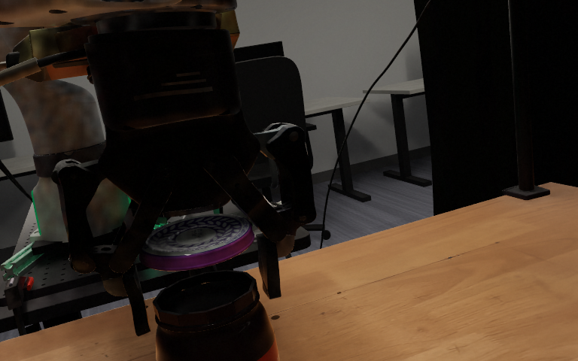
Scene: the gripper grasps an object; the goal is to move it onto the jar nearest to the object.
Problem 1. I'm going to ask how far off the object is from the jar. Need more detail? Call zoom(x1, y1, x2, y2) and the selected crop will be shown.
zoom(110, 151, 320, 361)
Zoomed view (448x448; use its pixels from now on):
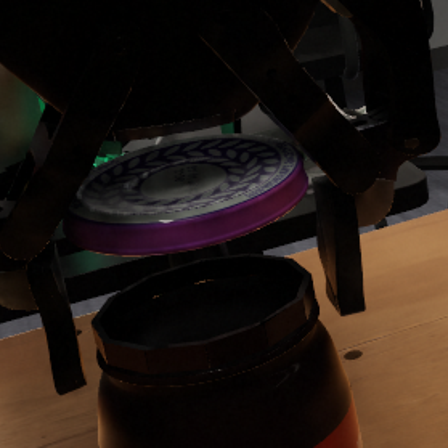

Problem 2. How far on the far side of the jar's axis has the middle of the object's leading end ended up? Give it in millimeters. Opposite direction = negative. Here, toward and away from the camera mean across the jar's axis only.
5.3

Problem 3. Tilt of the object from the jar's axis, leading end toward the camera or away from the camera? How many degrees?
away, 3 deg
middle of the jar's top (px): (202, 297)
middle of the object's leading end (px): (187, 202)
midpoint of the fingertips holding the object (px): (218, 372)
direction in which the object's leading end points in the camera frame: [0.13, 0.95, 0.27]
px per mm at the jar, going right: 3.7
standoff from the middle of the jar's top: 25.7 mm
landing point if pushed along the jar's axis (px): (205, 289)
